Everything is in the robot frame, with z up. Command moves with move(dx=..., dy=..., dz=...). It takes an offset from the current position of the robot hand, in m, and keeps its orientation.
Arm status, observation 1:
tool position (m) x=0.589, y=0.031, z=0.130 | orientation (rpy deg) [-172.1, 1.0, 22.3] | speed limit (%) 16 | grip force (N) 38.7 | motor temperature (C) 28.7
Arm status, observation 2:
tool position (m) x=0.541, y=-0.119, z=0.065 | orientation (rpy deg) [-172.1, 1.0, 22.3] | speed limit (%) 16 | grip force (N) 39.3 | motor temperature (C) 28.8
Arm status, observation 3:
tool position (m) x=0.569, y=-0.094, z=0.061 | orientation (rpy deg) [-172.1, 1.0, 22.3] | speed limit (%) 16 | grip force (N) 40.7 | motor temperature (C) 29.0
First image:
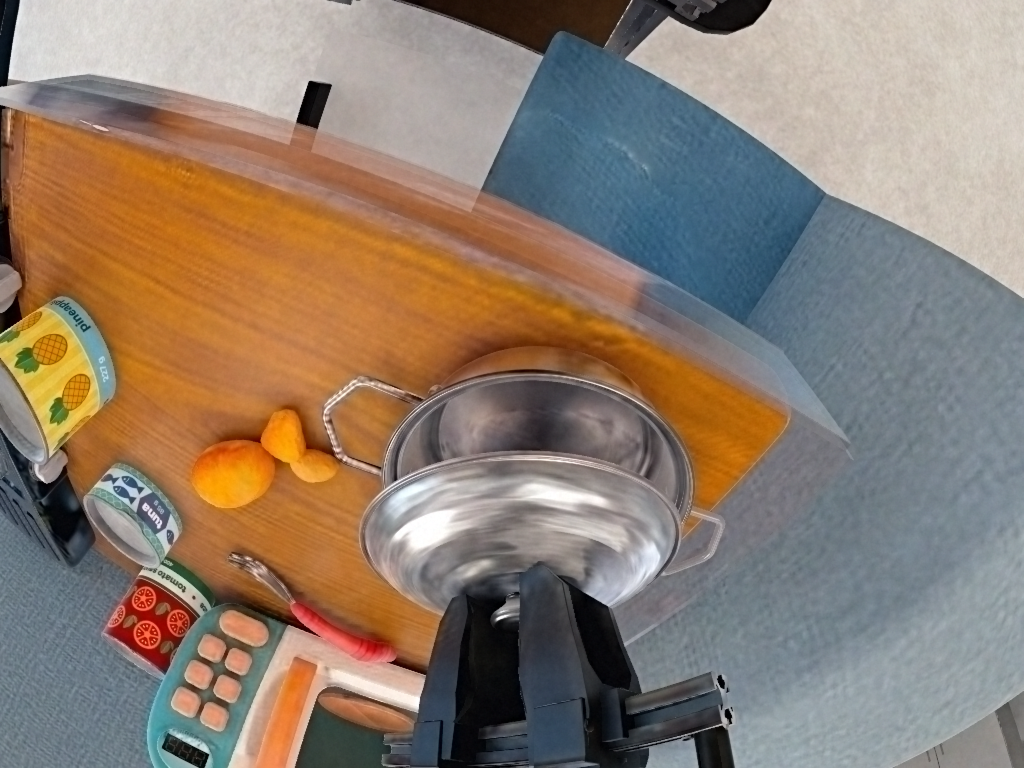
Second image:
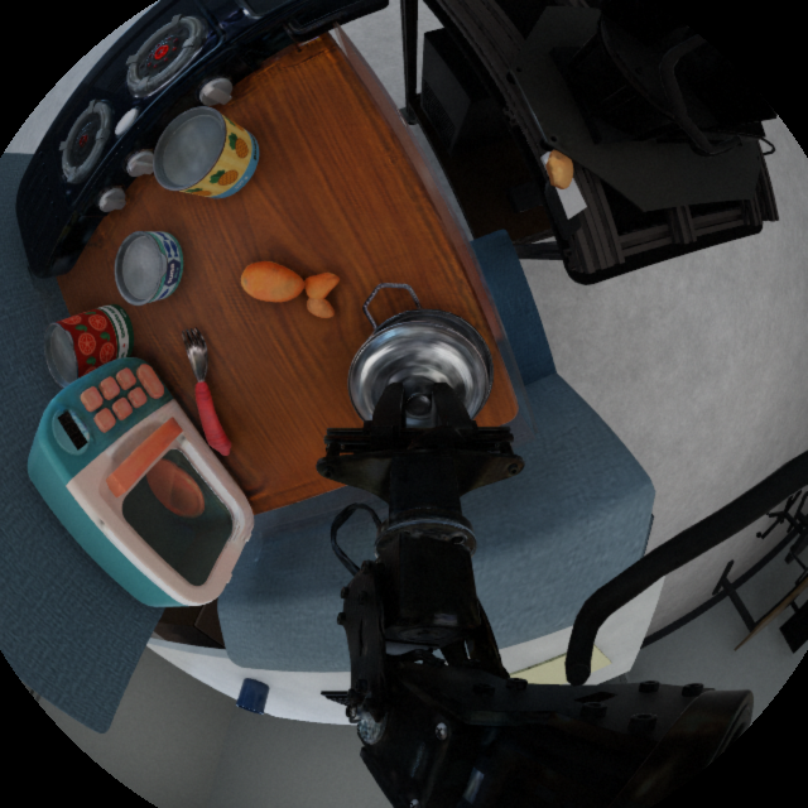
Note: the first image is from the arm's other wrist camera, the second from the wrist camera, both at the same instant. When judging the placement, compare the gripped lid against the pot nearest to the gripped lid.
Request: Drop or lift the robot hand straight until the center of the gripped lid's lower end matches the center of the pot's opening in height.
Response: move(dx=0.000, dy=0.000, dz=-0.015)

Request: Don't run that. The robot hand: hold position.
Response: move(dx=0.000, dy=0.000, dz=0.000)

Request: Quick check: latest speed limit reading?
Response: 16%
